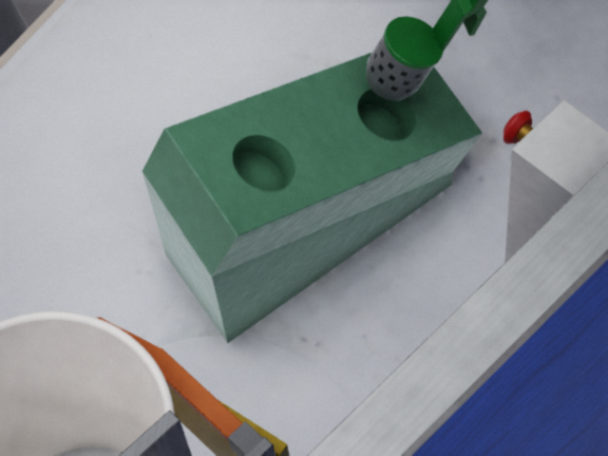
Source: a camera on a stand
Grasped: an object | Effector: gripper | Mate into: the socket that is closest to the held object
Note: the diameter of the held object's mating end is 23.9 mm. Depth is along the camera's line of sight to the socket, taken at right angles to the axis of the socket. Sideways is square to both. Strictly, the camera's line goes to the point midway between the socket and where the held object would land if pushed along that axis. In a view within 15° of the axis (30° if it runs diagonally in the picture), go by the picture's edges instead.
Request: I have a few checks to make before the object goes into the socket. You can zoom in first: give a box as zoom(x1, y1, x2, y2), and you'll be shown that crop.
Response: zoom(290, 0, 490, 200)
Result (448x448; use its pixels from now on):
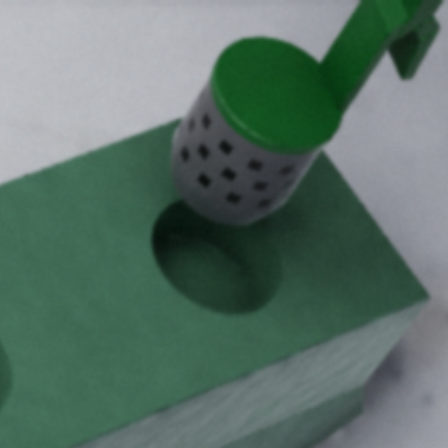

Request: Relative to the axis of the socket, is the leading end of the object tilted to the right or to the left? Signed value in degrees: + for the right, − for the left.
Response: +1

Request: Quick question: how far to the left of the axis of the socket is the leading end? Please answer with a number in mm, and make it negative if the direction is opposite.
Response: +7

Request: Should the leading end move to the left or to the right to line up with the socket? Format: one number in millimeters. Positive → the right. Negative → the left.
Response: +7

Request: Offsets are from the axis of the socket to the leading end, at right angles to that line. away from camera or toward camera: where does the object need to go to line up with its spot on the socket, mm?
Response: toward camera, 6 mm

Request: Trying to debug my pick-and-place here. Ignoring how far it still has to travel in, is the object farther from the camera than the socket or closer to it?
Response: Farther

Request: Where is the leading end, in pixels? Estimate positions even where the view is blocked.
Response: [220, 181]

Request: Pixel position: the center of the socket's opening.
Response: [217, 255]

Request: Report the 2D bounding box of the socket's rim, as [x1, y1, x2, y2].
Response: [151, 197, 281, 314]

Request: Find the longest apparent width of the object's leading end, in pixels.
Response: 114

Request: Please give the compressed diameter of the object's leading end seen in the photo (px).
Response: 82

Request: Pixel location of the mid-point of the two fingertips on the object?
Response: [431, 9]

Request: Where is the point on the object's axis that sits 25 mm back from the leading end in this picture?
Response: [274, 99]

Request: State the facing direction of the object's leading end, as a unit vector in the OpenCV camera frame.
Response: [-0.34, 0.52, 0.78]

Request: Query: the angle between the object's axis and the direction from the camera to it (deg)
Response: 44

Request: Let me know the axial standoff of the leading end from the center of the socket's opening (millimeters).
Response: 11

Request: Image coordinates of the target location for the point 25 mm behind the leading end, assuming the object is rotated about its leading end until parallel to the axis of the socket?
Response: [275, 101]

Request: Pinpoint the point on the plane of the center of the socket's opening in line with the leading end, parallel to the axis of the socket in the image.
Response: [198, 214]

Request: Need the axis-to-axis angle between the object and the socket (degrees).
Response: 1
